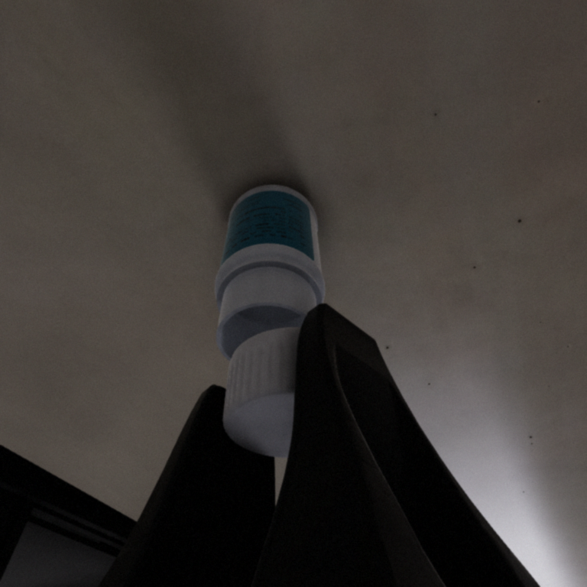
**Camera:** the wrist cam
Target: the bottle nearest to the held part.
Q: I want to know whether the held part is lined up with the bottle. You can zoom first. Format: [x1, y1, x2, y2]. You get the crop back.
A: [170, 240, 440, 510]
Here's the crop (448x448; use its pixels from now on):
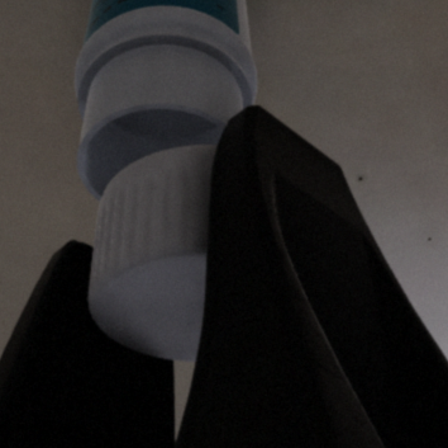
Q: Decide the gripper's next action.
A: Tilt the held part's tail end 4° nearer to the camera, pivoting on its leading end. Move the held part 8 mm to the left. Then push it straight on.
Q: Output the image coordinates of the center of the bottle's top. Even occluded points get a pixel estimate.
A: (162,167)
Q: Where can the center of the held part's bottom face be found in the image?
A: (205,213)
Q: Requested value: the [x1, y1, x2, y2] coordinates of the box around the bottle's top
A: [77, 103, 247, 221]
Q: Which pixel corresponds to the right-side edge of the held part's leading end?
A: (311,214)
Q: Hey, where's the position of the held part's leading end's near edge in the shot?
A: (209,142)
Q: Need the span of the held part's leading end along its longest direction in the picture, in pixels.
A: 214 px
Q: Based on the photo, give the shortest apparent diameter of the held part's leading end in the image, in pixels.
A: 126 px
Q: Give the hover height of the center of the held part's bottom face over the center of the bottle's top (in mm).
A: 11 mm
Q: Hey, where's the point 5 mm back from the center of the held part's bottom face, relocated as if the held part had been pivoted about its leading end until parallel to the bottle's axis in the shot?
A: (206,237)
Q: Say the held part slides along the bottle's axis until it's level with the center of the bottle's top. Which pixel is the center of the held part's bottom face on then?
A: (204,167)
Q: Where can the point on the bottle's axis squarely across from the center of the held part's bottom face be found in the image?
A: (160,213)
